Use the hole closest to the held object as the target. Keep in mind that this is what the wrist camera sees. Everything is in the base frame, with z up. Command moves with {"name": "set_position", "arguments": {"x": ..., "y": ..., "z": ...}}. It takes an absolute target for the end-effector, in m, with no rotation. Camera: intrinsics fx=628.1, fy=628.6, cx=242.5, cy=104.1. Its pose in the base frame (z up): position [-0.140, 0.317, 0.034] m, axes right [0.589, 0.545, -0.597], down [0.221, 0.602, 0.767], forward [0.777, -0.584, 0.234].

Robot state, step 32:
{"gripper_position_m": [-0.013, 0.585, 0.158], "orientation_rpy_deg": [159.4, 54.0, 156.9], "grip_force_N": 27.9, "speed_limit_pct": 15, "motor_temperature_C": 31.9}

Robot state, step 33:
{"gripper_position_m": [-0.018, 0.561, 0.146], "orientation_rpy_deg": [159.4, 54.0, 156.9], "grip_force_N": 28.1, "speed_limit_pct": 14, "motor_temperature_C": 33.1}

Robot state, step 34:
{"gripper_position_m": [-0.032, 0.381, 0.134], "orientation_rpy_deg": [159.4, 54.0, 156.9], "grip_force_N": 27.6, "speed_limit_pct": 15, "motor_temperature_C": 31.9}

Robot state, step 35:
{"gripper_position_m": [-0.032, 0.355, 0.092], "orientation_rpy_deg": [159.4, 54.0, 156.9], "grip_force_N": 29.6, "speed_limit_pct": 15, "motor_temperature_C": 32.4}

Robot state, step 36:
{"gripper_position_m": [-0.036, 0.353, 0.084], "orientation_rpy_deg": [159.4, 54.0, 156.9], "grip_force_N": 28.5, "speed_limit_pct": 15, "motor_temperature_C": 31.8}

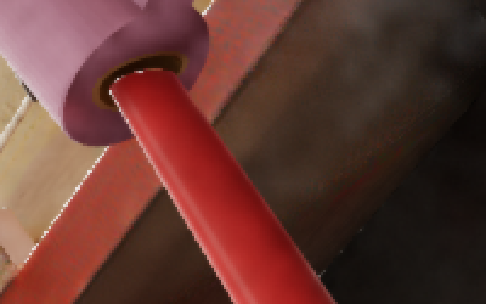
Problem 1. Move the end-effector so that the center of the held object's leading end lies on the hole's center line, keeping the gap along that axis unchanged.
{"name": "set_position", "arguments": {"x": -0.033, "y": 0.352, "z": 0.085}}
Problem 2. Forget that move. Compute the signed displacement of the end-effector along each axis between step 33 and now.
[-0.018, -0.208, -0.062]
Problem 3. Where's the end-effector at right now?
[-0.036, 0.353, 0.084]
